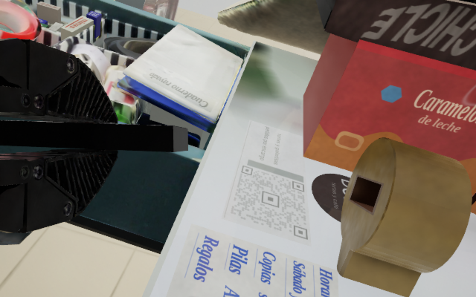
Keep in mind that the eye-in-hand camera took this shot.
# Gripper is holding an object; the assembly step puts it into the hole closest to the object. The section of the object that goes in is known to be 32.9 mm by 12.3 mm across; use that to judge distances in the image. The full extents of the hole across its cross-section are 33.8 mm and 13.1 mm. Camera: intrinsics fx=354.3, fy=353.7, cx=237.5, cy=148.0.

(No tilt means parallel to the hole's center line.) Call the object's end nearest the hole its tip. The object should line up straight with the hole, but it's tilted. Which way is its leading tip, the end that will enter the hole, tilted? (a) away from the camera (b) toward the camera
b
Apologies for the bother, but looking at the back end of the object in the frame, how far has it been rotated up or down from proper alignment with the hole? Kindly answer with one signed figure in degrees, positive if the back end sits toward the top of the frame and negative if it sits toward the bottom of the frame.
-15°
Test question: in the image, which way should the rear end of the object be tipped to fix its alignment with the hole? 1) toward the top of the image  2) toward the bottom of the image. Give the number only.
1
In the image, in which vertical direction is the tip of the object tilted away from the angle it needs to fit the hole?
Up
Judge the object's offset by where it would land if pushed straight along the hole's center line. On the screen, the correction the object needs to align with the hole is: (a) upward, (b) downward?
(a) upward
